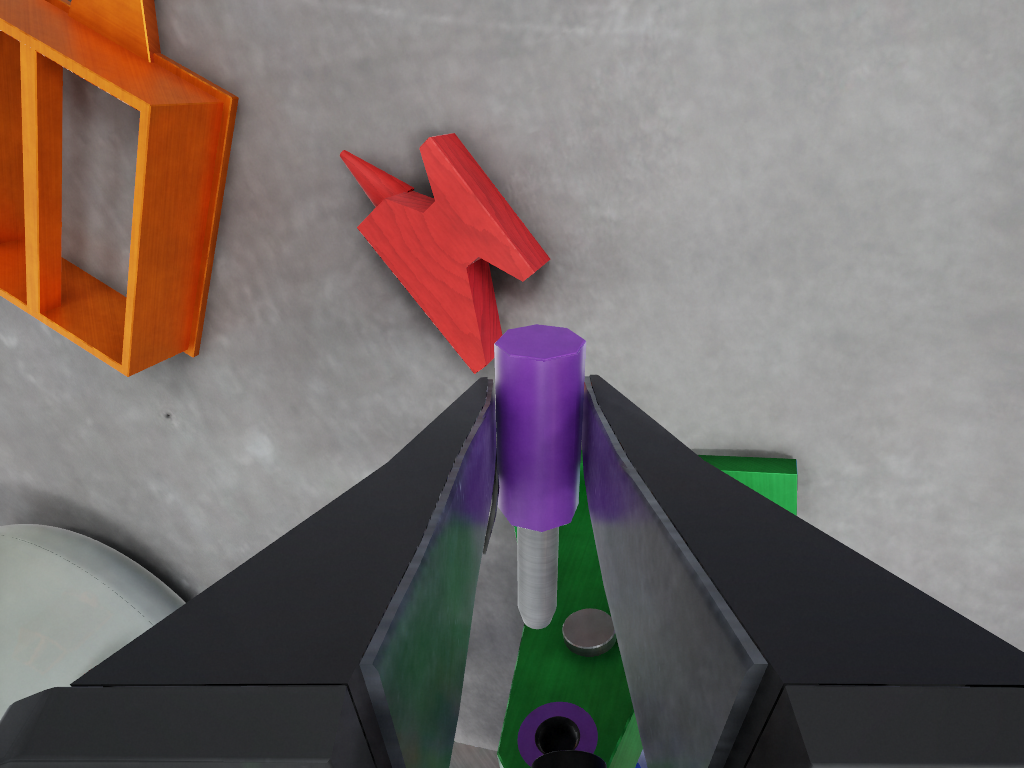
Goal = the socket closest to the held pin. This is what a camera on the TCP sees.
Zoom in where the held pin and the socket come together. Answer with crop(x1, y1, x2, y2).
crop(350, 458, 660, 768)
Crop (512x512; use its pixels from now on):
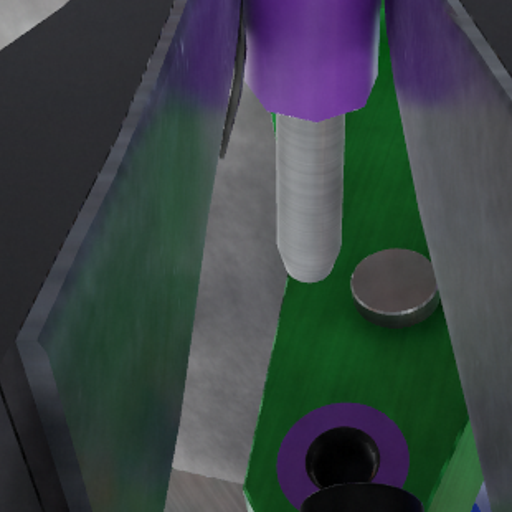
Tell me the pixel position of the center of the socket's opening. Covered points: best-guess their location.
[342, 460]
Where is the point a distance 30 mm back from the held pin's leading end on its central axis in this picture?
[311, 74]
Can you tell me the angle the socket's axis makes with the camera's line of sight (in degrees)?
39°
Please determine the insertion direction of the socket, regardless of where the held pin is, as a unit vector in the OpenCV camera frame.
[0.17, 0.92, 0.36]
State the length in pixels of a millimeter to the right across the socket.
7.4
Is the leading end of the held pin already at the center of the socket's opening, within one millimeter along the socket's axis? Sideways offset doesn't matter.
No
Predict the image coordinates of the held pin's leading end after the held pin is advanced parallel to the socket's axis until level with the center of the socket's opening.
[343, 442]
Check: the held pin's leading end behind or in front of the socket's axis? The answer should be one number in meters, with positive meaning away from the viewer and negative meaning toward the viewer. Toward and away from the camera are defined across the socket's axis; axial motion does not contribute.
0.003
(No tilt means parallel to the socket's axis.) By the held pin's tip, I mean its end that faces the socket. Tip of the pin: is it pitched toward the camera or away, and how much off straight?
Away, 6°
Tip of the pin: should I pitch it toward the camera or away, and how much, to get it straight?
Toward, 6°
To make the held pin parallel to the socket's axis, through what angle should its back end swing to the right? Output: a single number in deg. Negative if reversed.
-9
